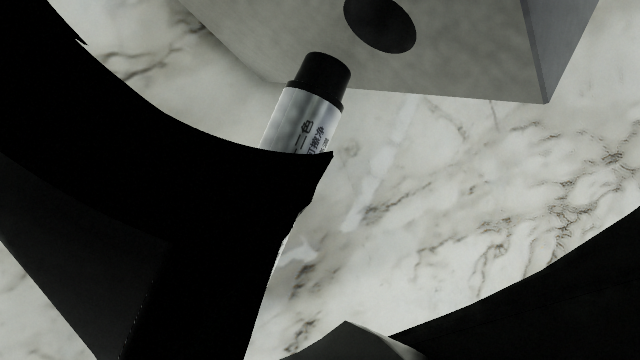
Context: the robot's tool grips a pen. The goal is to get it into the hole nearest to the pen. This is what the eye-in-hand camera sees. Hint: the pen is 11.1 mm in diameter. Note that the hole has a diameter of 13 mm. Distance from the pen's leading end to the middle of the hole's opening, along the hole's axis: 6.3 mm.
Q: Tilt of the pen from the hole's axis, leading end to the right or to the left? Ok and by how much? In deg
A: left, 8.1 degrees

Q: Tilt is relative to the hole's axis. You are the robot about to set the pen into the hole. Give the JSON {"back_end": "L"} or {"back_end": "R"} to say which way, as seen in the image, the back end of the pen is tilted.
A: {"back_end": "R"}

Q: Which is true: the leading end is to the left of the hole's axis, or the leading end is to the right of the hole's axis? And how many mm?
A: left, 3.5 mm

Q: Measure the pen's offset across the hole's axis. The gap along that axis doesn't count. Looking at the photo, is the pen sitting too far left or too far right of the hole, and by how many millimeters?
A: Too far left, 3.5 mm

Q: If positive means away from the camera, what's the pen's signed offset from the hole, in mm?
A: +8.1 mm

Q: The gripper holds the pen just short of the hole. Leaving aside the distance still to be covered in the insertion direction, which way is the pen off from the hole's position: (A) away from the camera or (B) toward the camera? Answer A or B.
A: A

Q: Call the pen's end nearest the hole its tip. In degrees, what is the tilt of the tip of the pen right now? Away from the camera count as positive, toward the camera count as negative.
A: -4.8°

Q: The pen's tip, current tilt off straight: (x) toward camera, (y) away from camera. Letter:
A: x
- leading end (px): (329, 64)
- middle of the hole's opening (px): (378, 25)
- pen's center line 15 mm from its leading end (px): (295, 140)
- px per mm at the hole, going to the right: 6.3
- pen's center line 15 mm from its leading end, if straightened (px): (285, 133)
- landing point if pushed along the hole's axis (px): (346, 36)
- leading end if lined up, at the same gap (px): (359, 56)
